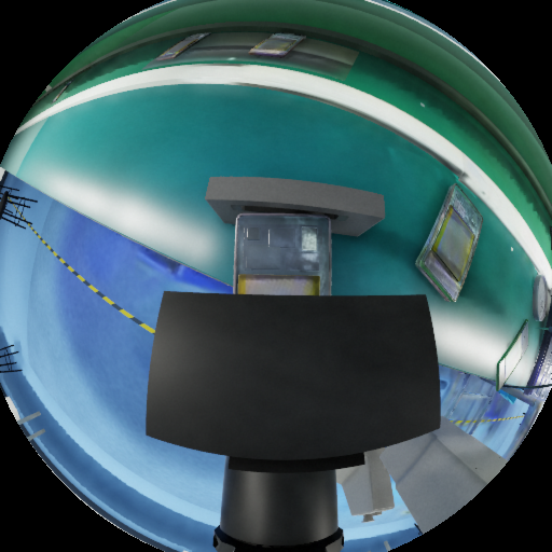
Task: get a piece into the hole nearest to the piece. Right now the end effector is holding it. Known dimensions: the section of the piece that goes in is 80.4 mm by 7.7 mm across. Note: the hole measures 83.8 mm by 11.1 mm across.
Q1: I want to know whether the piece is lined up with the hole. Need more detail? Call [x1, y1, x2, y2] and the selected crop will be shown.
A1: [210, 120, 420, 330]
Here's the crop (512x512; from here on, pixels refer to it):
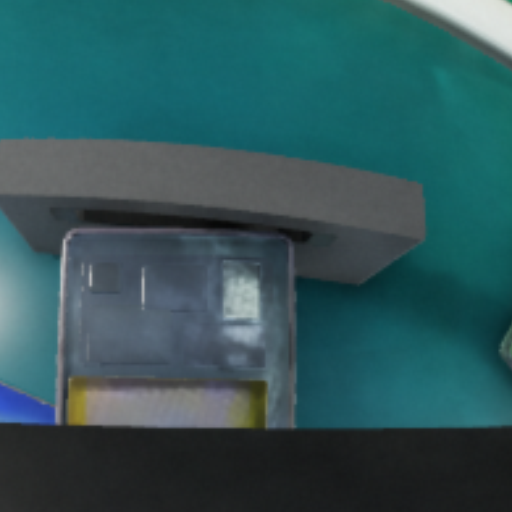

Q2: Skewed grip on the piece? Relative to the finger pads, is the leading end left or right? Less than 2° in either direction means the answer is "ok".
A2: ok

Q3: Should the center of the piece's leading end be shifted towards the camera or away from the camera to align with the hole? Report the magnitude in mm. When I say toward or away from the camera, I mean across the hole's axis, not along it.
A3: Unclear from this view: probably between 4.0 mm towards and 7.0 mm away. I'd look again from closer, or from another side.

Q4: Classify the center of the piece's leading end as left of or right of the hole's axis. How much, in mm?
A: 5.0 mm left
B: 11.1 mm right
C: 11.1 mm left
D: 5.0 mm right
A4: A

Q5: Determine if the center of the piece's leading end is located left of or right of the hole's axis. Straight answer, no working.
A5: left

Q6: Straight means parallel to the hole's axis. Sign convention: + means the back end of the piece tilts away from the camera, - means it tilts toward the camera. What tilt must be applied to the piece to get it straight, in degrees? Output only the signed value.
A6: -2

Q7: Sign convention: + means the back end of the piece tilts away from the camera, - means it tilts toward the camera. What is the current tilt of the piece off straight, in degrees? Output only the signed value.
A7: +2

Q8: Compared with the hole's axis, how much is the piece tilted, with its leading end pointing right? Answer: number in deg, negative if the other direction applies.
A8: -4

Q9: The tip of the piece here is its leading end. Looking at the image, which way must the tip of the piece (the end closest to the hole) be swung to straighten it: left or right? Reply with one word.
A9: right
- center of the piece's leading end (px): x=179, y=230
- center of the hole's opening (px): x=194, y=224
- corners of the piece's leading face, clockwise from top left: x=69, y=226, x=288, y=231, x=284, y=238, x=73, y=233
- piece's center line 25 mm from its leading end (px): x=178, y=299
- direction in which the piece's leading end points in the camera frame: [0.02, -1.00, 0.03]
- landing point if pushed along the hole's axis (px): x=179, y=222
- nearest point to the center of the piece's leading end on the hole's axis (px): x=193, y=231
